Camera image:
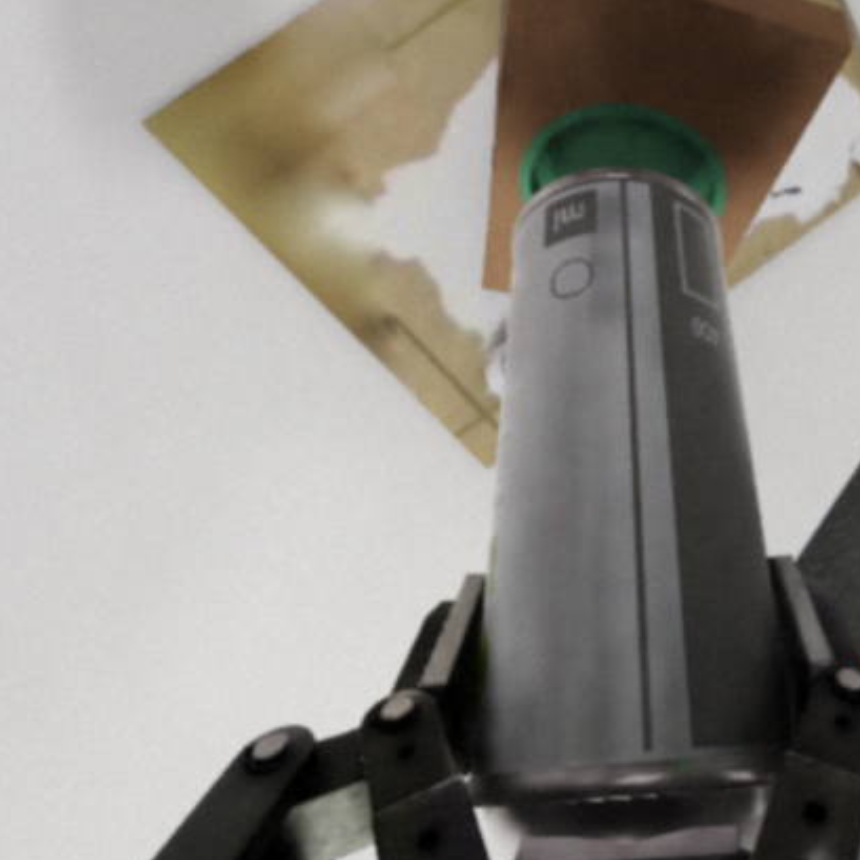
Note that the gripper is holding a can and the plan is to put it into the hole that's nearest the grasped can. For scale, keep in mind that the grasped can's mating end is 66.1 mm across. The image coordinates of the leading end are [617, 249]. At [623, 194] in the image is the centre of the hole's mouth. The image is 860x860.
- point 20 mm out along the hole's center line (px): [620, 234]
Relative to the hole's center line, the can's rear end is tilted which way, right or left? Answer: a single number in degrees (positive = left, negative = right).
-4.2
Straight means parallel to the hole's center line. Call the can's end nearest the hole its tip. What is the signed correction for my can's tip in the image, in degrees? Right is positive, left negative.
4.2°
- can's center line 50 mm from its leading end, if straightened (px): [609, 383]
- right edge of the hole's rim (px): [714, 202]
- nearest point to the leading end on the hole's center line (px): [618, 271]
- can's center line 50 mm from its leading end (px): [622, 383]
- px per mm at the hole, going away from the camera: 2.1
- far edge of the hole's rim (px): [619, 257]
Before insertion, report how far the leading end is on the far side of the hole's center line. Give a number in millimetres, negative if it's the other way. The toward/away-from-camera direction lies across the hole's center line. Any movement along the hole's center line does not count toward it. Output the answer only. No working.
-10.6
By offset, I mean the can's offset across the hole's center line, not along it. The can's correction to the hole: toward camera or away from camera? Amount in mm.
Away from camera, 10.6 mm.
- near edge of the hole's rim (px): [628, 114]
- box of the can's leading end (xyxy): [511, 167, 720, 312]
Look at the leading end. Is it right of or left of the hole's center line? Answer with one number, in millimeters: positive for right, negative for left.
-0.6
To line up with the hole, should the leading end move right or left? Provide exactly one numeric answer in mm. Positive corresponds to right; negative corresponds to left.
0.6
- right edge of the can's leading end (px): [719, 252]
